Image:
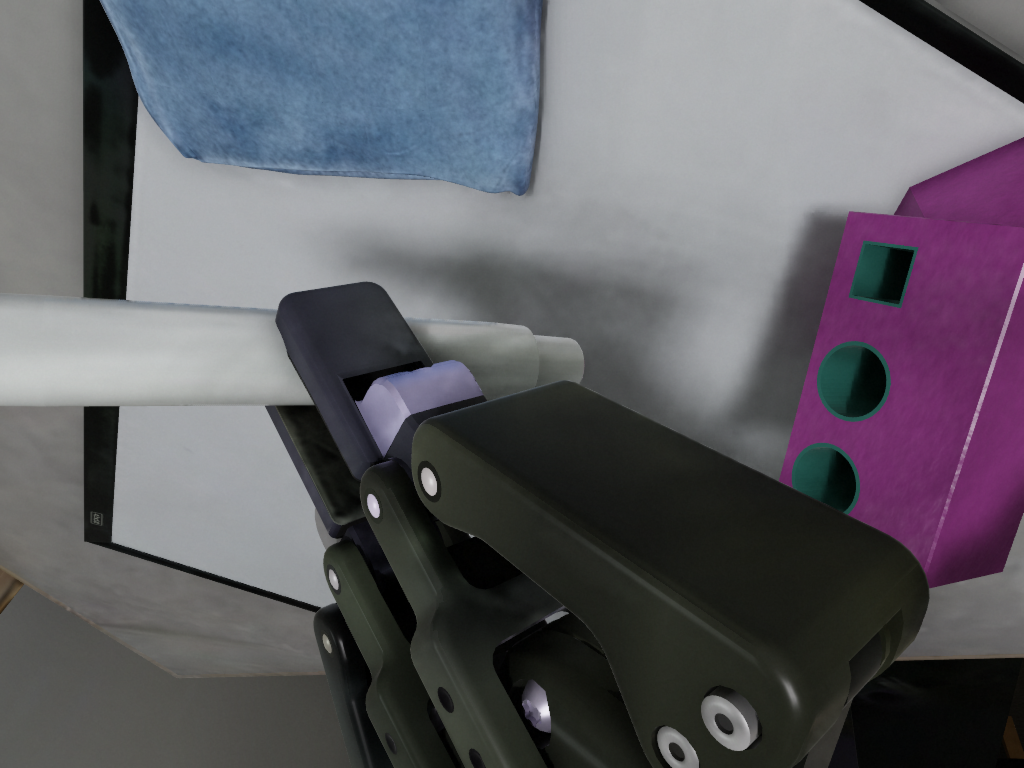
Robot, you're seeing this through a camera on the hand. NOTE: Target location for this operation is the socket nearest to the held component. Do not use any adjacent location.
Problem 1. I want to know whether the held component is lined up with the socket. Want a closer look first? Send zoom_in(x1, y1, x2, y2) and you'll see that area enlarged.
zoom_in(400, 0, 1020, 620)
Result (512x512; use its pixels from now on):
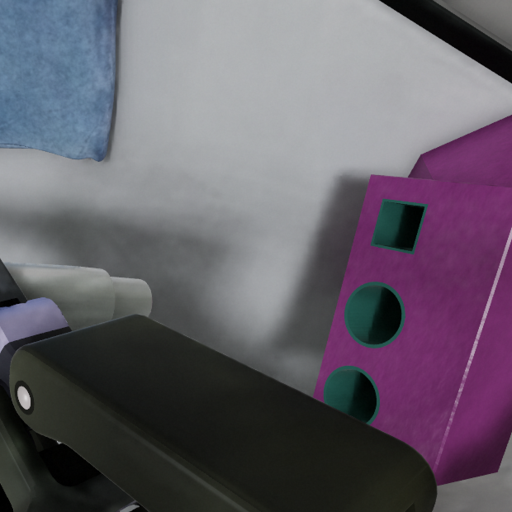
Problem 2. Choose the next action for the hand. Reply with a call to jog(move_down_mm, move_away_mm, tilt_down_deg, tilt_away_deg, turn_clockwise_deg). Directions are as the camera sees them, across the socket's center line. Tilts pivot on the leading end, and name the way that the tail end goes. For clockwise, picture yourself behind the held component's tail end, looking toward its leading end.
jog(2.2, -0.1, 0, -1, 0)
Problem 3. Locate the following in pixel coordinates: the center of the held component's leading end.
x=140, y=302
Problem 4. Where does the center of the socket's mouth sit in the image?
x=373, y=314
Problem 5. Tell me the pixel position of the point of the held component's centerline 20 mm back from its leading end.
x=80, y=300
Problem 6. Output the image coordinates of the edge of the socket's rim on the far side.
x=347, y=314
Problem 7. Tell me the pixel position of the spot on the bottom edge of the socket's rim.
x=372, y=344
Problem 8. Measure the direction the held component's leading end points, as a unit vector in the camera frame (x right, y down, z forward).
[0.88, 0.01, 0.48]
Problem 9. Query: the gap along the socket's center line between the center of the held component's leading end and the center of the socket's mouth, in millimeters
107
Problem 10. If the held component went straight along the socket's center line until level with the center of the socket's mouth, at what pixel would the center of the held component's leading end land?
x=373, y=309
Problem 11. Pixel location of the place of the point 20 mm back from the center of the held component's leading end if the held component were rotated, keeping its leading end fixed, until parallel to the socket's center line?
x=80, y=300
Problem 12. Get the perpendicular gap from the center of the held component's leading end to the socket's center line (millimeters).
2
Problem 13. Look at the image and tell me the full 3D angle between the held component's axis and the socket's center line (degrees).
1
